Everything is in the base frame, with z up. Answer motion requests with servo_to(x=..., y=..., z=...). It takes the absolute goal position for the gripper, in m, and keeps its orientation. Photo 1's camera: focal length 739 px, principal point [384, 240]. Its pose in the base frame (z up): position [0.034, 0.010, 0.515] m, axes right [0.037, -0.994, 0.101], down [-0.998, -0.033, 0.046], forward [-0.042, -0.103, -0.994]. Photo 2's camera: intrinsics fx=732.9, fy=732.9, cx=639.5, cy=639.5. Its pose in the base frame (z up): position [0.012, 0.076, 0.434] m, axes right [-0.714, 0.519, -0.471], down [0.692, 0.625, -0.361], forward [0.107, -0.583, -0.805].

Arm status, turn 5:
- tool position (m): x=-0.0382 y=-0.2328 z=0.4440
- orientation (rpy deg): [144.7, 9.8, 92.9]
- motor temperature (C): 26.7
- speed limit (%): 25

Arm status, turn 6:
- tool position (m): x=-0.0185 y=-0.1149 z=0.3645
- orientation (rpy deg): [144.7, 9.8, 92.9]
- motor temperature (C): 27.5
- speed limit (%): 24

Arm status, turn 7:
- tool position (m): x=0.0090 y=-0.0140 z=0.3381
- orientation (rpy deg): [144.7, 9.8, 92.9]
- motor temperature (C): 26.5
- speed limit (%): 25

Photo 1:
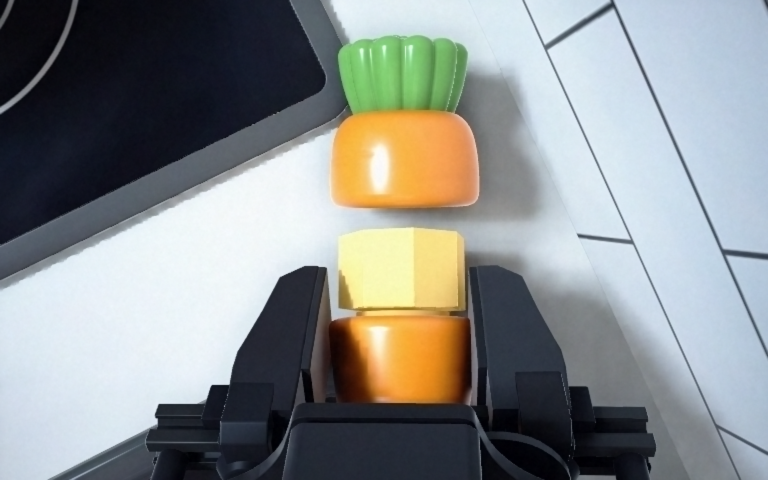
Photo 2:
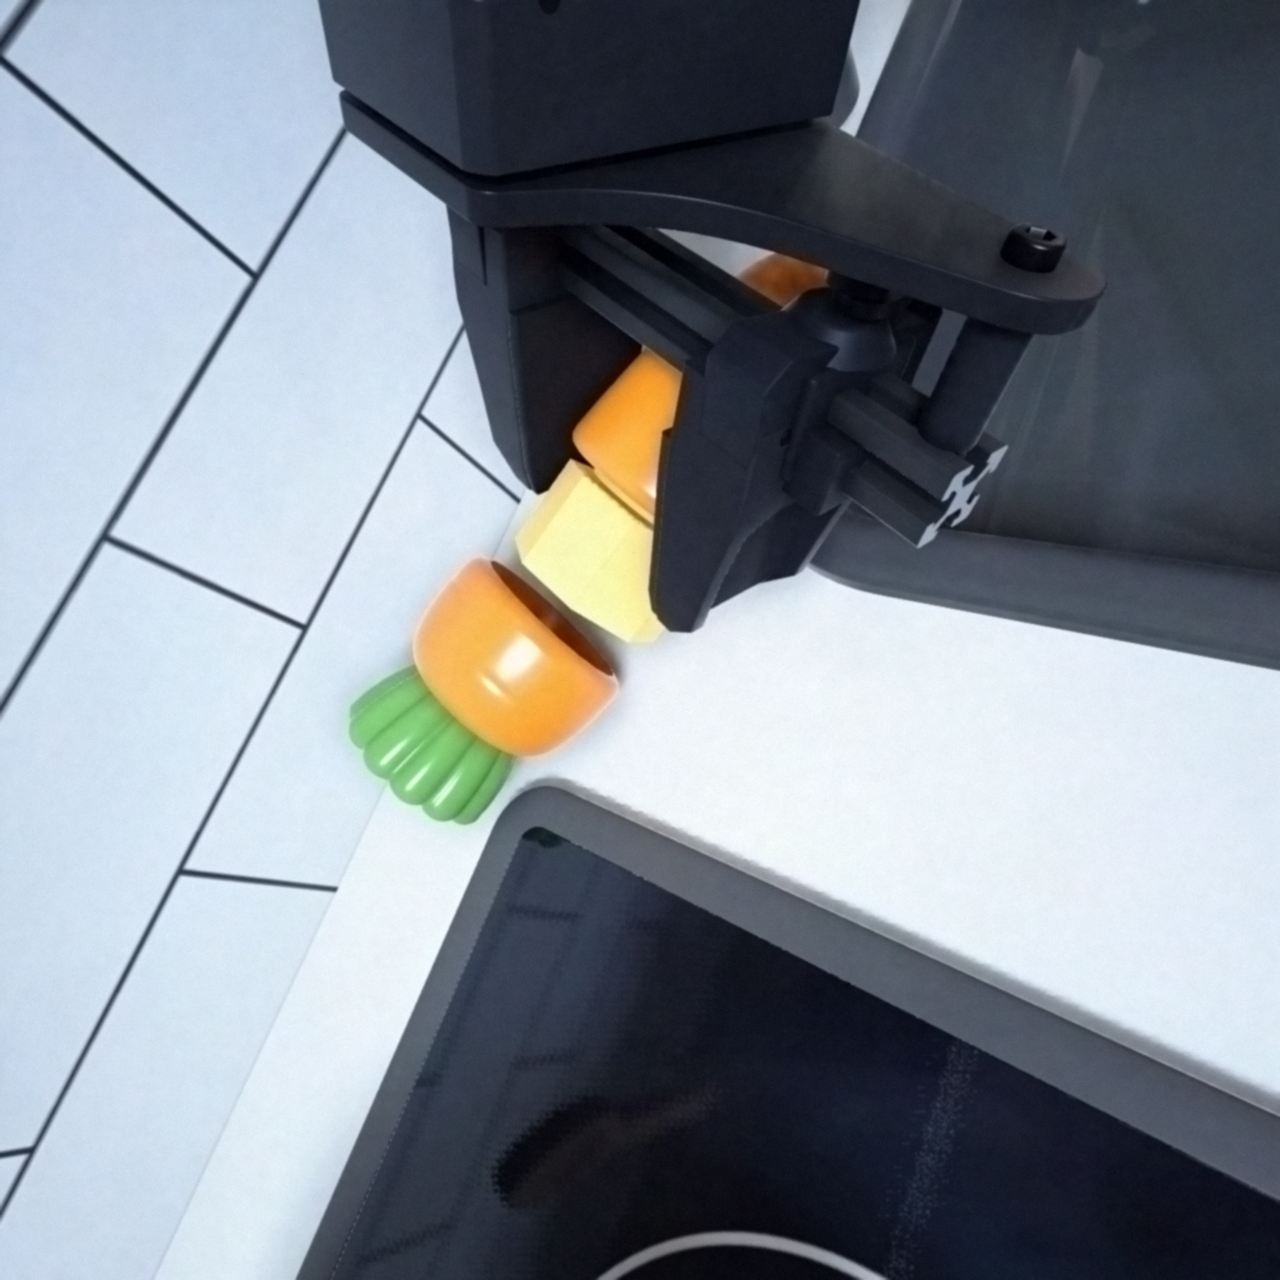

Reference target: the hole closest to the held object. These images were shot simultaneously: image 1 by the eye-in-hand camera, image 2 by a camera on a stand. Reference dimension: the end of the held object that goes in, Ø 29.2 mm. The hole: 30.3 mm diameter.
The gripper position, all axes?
x=0.0090 y=-0.0140 z=0.3381
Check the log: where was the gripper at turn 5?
x=-0.0382 y=-0.2328 z=0.4440
